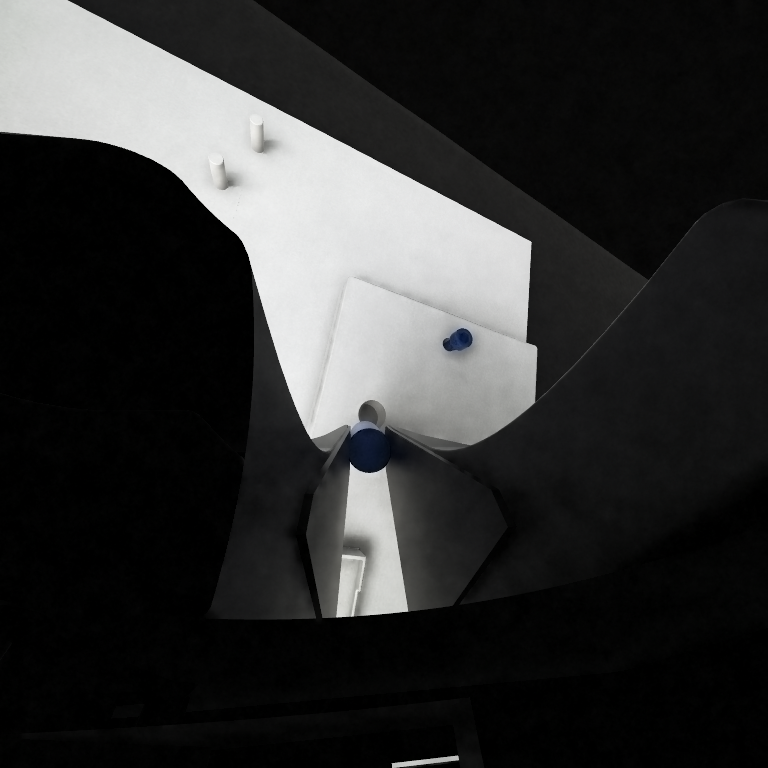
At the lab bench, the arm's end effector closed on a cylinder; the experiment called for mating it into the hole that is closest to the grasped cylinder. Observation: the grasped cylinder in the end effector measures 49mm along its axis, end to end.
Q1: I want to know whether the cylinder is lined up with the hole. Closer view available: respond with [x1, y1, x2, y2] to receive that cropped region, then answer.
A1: [320, 350, 480, 510]
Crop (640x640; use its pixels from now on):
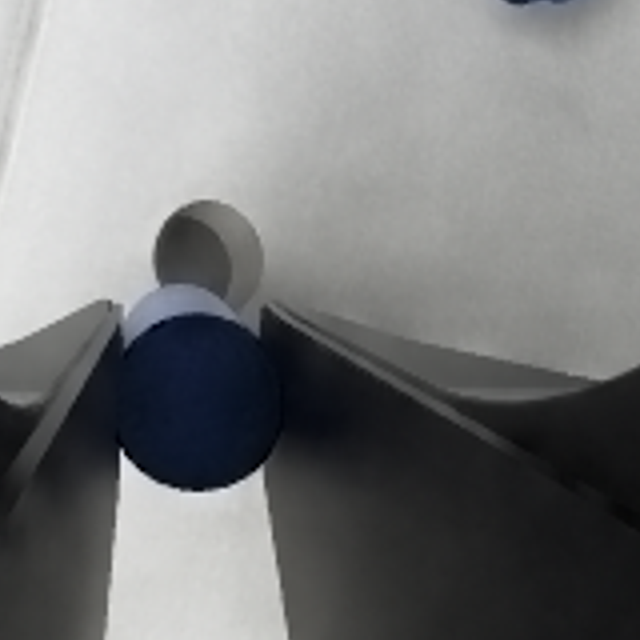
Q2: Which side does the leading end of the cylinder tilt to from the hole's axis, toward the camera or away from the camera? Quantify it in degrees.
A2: away, 16.6°
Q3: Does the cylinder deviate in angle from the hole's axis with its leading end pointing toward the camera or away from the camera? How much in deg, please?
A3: away, 16.6°
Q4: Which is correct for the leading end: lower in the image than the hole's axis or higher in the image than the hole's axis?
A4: lower
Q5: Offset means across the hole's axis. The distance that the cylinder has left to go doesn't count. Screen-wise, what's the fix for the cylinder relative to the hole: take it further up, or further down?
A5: Take it further up on the screen.
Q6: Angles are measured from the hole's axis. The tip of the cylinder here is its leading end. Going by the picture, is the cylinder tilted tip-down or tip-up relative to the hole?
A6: tip-up
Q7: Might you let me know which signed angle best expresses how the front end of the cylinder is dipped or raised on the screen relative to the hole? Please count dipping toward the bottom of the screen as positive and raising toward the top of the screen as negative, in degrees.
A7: -4.2°
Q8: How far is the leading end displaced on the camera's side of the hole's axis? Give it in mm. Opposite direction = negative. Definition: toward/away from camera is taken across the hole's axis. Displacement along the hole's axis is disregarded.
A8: 10.9
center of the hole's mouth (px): (209, 258)
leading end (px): (181, 345)
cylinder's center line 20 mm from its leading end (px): (187, 363)
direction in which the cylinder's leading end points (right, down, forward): [-0.09, 0.07, 0.99]
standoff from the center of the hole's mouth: 12.6 mm
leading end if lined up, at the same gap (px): (239, 248)
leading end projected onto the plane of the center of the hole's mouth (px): (154, 348)
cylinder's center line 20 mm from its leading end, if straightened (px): (233, 338)
